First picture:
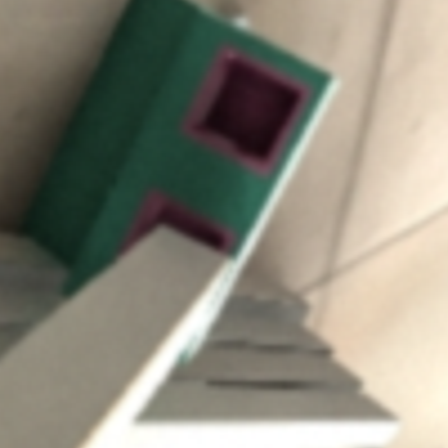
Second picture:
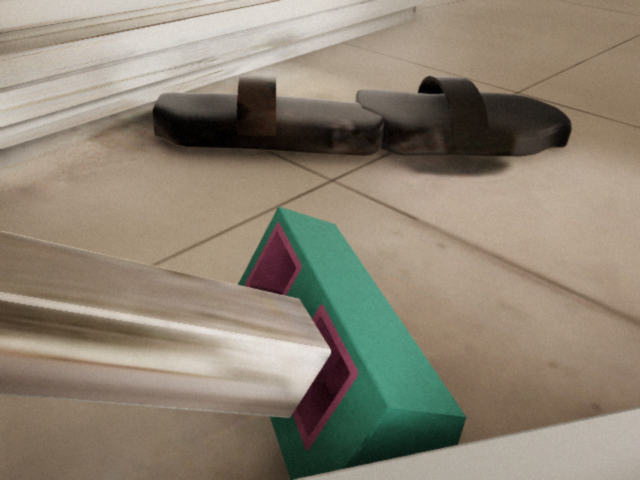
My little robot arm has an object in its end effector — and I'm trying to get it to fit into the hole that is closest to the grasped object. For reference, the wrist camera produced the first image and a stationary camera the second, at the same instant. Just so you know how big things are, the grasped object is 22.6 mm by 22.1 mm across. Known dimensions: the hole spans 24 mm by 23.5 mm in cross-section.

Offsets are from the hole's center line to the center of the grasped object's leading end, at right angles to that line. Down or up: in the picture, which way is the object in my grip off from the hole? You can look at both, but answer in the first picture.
down
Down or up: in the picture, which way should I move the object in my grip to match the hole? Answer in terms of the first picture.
up
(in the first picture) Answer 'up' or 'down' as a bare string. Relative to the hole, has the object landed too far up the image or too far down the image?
down
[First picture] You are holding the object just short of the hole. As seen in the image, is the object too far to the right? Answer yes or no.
Yes
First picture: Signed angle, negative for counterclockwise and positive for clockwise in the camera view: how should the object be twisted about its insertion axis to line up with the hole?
2°
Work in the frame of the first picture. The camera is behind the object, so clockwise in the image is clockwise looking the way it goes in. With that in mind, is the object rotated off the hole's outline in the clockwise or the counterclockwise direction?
It's rotated off in the counterclockwise direction.
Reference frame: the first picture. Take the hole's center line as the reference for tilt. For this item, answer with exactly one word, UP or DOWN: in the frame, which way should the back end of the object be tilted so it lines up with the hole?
UP
